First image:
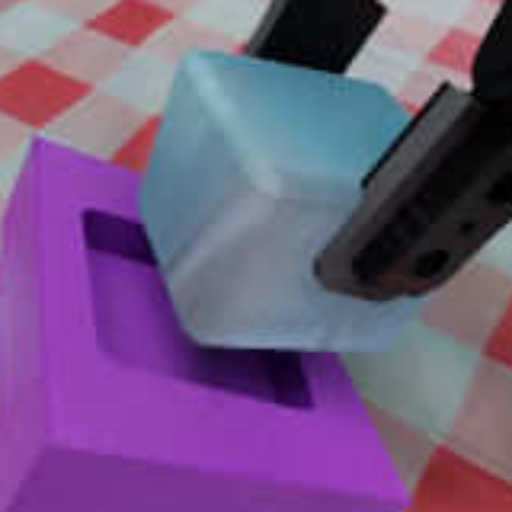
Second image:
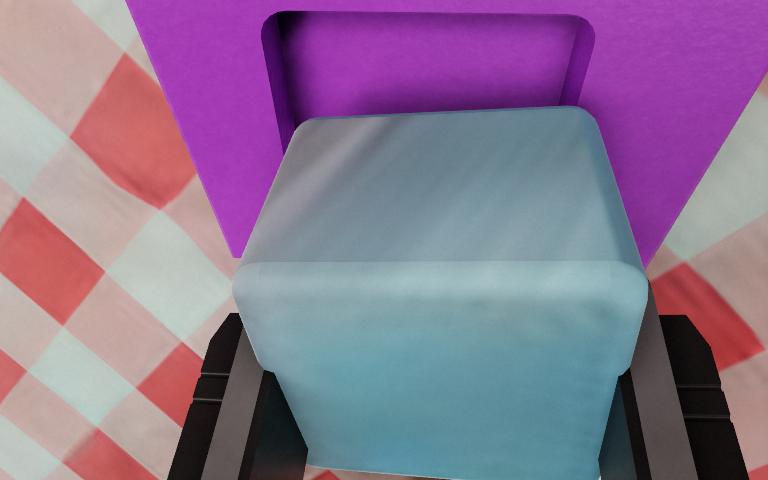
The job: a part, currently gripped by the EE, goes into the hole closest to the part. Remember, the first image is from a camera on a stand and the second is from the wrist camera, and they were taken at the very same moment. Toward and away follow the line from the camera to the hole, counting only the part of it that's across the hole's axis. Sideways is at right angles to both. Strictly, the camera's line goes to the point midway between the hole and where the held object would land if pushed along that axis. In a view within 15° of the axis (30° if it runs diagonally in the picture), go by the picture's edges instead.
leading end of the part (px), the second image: (444, 226)
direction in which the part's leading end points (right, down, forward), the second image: [0.11, -0.67, 0.73]
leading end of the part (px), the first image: (258, 273)
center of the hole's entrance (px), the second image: (419, 146)
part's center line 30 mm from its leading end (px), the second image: (438, 350)
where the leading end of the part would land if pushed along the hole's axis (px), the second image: (444, 191)
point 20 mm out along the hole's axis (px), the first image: (244, 236)
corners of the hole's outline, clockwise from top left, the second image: (247, 10), (609, 14), (538, 238), (299, 229)

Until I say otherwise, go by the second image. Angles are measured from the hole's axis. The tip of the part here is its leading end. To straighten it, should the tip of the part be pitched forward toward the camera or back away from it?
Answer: The tip should be pitched forward toward the camera.

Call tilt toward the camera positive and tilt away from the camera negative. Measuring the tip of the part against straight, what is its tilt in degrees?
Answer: -10°
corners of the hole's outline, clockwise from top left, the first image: (79, 202), (261, 262), (330, 416), (100, 365)

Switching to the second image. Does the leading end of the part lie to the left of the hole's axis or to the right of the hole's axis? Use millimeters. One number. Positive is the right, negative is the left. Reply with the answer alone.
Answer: +5

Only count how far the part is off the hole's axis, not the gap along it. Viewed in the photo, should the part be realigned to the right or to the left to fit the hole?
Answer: Left

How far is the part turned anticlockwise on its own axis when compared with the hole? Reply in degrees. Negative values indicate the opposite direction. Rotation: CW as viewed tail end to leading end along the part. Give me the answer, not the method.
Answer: +6

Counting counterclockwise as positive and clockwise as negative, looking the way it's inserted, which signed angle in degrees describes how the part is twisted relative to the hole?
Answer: 6°

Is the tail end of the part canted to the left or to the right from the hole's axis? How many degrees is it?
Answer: left, 2°

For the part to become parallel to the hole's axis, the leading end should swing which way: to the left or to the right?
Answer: left
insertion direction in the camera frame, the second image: [0.07, -0.80, 0.60]
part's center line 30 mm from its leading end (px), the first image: (316, 164)
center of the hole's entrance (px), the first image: (198, 303)
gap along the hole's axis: 9 mm
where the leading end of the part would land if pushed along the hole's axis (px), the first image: (238, 301)

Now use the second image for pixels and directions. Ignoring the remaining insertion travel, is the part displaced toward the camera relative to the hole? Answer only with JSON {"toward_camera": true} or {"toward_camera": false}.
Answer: {"toward_camera": false}

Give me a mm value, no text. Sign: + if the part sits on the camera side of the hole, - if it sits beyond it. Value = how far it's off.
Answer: -13

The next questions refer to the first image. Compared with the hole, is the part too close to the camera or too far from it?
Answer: Too far

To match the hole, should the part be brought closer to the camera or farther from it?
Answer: Closer
